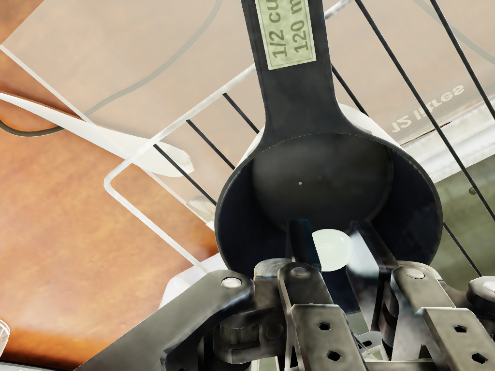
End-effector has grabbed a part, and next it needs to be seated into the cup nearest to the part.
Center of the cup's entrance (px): (325, 238)
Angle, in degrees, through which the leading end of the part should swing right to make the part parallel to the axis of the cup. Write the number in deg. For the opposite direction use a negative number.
2
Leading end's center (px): (326, 242)
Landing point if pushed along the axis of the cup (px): (325, 236)
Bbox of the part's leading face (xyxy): [301, 225, 350, 257]
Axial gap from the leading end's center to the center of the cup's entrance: 3.1 mm
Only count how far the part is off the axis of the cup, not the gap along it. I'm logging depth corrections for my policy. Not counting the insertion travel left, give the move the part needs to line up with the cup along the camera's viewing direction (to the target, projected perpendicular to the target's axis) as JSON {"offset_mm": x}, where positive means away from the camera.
{"offset_mm": 0.9}
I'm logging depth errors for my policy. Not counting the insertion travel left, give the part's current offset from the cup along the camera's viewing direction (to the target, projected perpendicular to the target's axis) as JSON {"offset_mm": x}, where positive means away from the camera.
{"offset_mm": -0.9}
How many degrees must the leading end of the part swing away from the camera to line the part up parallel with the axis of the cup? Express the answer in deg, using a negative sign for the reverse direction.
5
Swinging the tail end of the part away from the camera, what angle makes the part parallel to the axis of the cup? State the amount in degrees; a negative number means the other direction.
-5
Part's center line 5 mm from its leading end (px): (327, 253)
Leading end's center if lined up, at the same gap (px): (326, 244)
